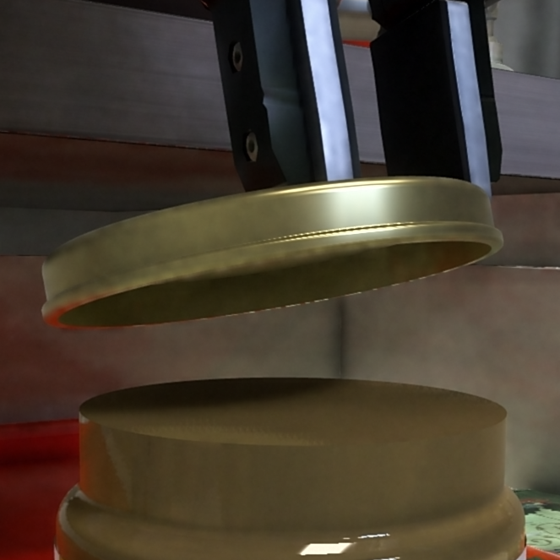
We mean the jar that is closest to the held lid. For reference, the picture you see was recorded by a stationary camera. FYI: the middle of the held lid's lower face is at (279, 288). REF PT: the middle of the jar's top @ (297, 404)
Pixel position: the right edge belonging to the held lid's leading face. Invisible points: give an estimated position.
(499, 252)
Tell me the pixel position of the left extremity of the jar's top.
(80, 402)
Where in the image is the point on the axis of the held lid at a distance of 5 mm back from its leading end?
(274, 257)
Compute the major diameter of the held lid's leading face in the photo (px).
466 px
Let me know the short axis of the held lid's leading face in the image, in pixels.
50 px
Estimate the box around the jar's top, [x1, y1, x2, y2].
[77, 377, 507, 445]
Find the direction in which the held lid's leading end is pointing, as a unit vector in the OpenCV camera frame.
[0.17, 0.98, 0.00]
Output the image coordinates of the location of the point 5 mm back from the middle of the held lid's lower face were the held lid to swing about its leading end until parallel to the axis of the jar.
(280, 257)
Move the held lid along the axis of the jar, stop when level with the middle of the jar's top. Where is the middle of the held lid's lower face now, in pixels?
(278, 398)
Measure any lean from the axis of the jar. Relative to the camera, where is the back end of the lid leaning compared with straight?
Away from the camera
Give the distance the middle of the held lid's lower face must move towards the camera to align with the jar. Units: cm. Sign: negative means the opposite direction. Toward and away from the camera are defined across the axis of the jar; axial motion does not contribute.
0.57
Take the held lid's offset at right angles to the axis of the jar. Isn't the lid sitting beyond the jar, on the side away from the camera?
Yes
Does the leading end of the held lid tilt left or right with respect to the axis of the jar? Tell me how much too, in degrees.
Right, 11°
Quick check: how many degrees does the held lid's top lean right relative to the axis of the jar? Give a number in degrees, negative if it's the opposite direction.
-11
